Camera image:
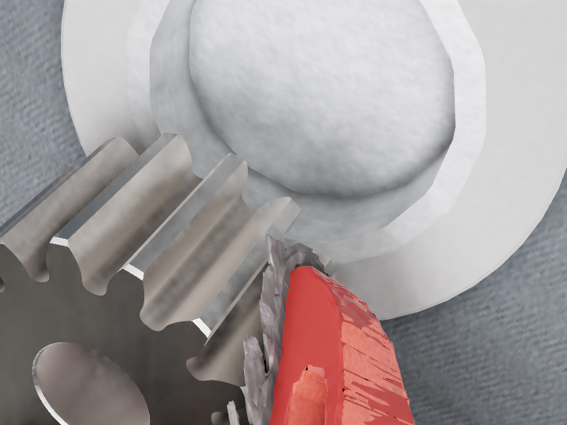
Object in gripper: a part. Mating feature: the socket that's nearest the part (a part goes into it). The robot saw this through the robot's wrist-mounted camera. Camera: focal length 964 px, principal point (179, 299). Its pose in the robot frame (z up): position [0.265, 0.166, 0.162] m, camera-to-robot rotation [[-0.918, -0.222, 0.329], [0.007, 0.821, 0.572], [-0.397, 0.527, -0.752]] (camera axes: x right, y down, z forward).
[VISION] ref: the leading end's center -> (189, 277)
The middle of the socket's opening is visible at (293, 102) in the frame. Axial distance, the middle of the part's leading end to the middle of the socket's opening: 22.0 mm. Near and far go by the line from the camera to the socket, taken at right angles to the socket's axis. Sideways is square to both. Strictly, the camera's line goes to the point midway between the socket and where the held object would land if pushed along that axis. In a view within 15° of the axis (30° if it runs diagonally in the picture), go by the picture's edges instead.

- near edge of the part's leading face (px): (271, 175)
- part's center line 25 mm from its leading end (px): (92, 394)
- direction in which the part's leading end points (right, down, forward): [0.45, -0.55, 0.70]
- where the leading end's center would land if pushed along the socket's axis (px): (246, 202)
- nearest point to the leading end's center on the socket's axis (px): (236, 170)
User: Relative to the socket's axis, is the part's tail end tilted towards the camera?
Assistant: no
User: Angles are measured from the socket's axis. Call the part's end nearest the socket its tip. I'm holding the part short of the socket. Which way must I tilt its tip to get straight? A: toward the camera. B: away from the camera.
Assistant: B
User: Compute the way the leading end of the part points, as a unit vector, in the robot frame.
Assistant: [-0.06, -0.05, -1.00]
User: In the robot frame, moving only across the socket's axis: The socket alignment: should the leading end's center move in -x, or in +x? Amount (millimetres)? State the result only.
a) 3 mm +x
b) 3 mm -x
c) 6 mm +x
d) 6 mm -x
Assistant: d
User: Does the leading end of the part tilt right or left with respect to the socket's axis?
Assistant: right
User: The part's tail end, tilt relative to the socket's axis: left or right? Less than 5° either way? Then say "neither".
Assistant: neither
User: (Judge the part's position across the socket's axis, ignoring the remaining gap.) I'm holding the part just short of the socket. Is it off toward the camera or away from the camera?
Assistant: It's off away from the camera.
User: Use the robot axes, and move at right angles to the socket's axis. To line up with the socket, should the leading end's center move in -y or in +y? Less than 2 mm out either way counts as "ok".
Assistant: -y
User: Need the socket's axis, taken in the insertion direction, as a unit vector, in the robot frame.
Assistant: [0.00, 0.00, -1.00]
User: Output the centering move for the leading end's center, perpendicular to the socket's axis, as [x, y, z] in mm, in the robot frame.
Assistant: [-6.2, -17.0, 0.0]
